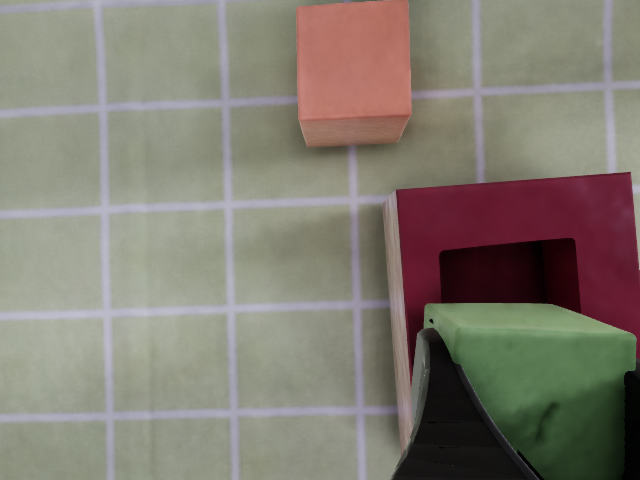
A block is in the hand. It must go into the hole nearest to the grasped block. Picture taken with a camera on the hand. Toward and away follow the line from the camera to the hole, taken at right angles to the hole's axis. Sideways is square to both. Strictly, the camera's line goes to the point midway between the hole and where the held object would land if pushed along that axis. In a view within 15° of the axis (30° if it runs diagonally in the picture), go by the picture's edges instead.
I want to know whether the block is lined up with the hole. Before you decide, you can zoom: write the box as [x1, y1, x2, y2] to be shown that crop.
[260, 100, 640, 480]
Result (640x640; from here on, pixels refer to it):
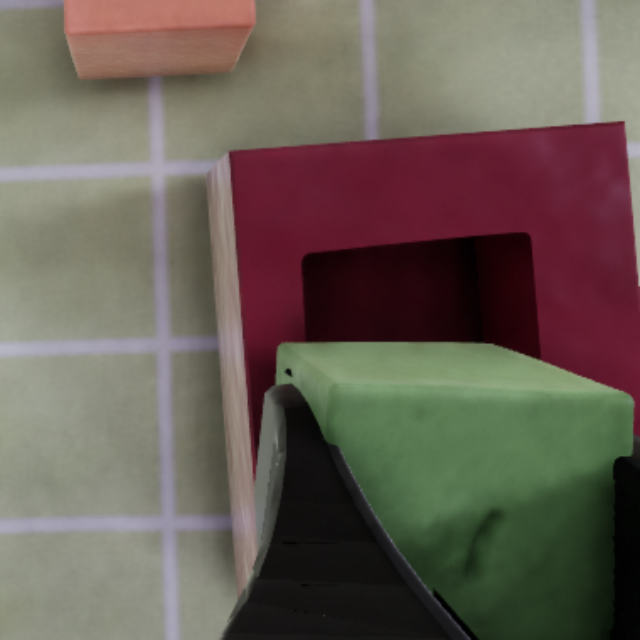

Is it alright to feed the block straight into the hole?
Not yet. Turn the block 6 degrees counterclockwise, as seen from its tail end. Shift the block 16.7 mm up in the image. Then slide it straight in.

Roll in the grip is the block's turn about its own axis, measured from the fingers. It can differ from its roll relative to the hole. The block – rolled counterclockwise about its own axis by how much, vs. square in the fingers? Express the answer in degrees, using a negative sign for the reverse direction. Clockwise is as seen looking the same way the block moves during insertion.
-1
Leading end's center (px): [383, 448]
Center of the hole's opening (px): [422, 353]
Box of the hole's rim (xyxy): [297, 231, 549, 475]
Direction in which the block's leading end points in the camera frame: [0.04, 0.02, 1.00]
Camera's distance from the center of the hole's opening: 14.0 cm
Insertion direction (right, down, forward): [0.04, 0.02, 1.00]
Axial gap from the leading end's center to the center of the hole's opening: 4.8 mm
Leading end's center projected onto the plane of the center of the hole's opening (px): [373, 441]
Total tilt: 0 degrees
